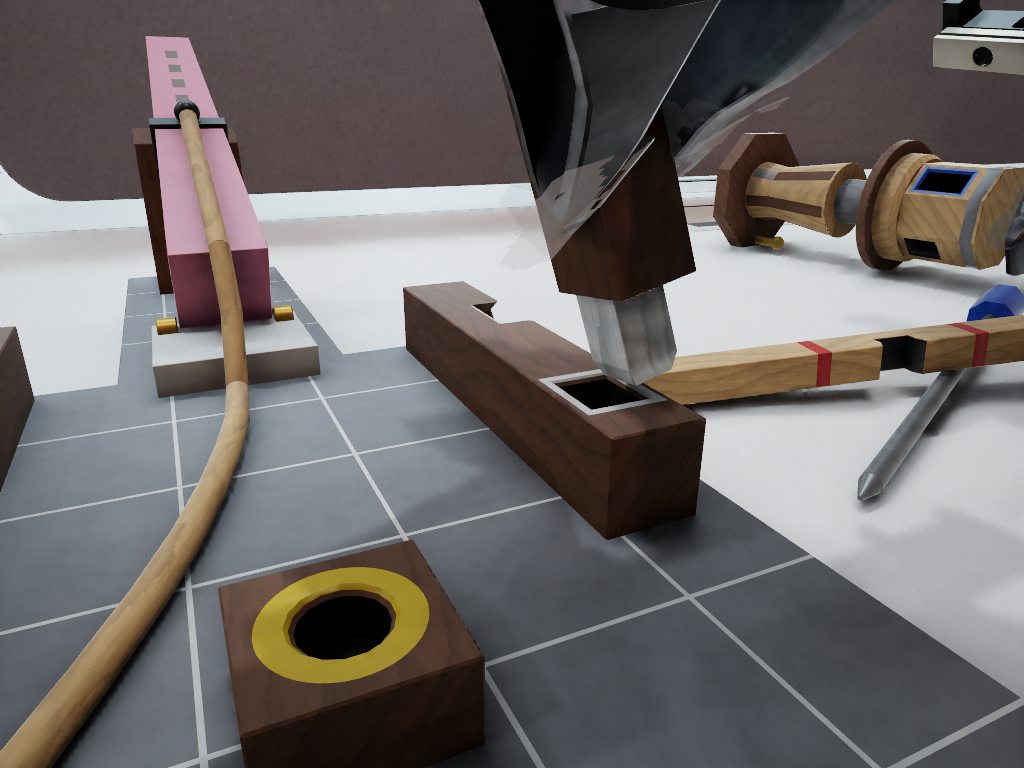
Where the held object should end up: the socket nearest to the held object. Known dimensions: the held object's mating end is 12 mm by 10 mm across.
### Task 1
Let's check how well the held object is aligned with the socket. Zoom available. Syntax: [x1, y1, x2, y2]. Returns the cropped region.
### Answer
[530, 170, 880, 520]
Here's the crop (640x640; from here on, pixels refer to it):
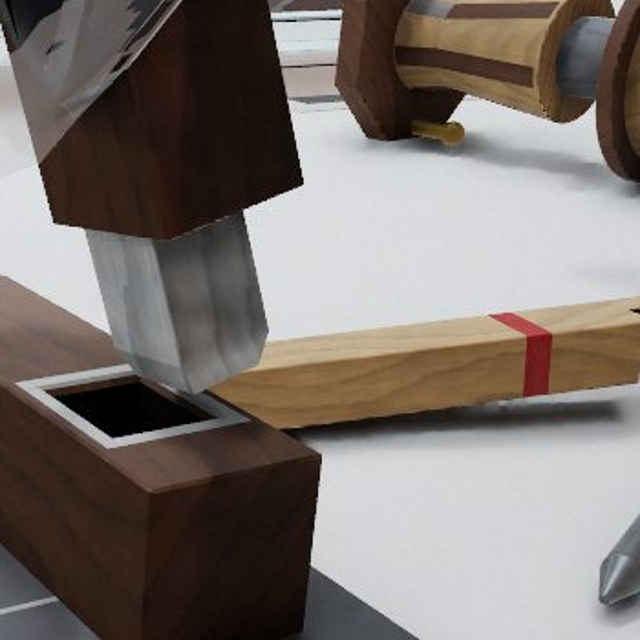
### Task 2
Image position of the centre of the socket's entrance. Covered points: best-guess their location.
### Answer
(129, 401)
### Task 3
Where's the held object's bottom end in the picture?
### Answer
(197, 370)
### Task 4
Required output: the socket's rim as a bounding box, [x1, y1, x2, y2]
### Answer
[44, 371, 218, 435]
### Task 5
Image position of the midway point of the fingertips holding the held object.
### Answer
(115, 17)
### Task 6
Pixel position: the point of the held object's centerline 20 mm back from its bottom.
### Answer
(149, 169)
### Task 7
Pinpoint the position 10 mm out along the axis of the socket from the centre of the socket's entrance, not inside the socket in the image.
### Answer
(134, 302)
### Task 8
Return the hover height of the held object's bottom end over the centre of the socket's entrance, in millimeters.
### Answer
3
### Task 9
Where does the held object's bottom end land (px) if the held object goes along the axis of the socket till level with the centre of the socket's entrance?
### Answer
(194, 402)
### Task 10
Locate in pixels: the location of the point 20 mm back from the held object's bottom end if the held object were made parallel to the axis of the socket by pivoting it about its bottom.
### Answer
(212, 162)
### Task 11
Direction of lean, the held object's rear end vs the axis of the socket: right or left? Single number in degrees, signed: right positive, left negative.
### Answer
-16.1
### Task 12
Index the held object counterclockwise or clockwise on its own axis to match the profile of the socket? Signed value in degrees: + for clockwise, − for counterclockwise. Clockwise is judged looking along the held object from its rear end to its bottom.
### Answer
+0.9
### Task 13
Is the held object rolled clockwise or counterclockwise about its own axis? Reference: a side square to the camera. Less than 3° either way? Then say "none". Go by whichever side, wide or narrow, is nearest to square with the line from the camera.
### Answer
counterclockwise
